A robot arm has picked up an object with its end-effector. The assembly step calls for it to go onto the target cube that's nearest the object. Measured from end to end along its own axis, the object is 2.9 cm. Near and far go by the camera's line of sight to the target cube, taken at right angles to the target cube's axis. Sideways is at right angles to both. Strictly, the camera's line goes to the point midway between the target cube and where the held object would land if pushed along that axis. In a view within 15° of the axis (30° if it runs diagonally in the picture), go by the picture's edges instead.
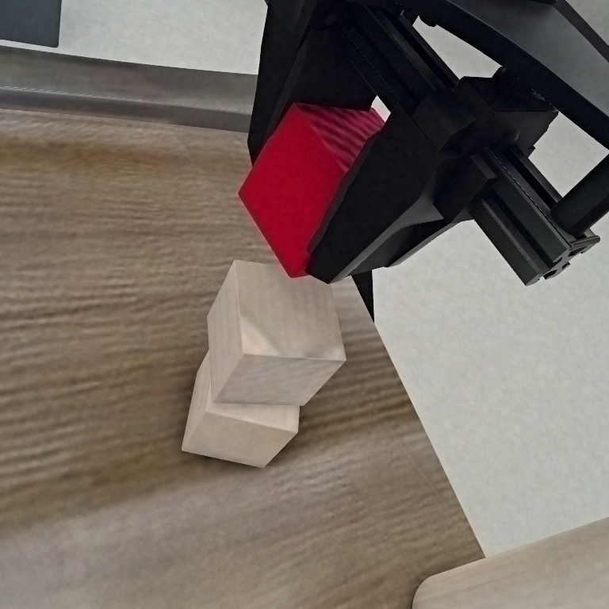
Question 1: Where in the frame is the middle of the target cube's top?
x=290, y=308
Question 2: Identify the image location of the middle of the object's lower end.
x=304, y=229
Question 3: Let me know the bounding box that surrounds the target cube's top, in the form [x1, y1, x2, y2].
[233, 257, 348, 360]
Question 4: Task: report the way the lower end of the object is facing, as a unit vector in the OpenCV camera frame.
[-0.48, 0.58, 0.66]
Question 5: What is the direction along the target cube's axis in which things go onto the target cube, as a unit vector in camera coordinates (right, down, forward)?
[-0.39, 0.55, 0.73]
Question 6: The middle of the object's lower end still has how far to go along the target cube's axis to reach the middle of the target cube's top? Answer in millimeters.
15.6 mm
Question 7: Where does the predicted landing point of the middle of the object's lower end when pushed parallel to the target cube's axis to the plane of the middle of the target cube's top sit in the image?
x=282, y=265
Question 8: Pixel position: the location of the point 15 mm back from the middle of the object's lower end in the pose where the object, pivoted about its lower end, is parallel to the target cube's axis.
x=328, y=189
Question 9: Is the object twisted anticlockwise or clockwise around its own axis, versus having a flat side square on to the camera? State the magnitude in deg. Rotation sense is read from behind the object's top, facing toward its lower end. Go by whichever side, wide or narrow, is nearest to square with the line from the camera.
33 degrees clockwise
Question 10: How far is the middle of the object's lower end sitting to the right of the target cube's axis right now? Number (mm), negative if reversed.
-8.2
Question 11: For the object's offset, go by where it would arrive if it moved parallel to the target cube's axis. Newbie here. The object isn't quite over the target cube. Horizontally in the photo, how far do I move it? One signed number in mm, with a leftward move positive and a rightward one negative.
-8.2 mm
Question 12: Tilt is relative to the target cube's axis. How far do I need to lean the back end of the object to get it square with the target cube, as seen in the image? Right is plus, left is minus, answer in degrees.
-3°
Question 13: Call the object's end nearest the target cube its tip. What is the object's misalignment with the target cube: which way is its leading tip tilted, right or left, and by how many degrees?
Left, 3 degrees
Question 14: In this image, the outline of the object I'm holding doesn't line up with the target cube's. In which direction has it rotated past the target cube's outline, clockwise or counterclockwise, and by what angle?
Counterclockwise, 23°.
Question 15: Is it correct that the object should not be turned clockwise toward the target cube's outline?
No
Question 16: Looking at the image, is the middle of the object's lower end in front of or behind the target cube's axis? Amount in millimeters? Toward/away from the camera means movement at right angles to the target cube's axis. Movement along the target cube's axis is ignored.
12.2 mm behind
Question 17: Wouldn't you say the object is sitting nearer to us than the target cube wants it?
No
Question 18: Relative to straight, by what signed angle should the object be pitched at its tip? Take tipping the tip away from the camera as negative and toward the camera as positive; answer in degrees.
-5°
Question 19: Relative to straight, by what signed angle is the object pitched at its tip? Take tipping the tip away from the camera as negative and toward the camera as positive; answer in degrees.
+5°
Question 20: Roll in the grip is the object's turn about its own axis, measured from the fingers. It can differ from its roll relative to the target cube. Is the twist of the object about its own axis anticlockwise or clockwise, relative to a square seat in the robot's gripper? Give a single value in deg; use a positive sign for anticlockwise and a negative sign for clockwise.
2
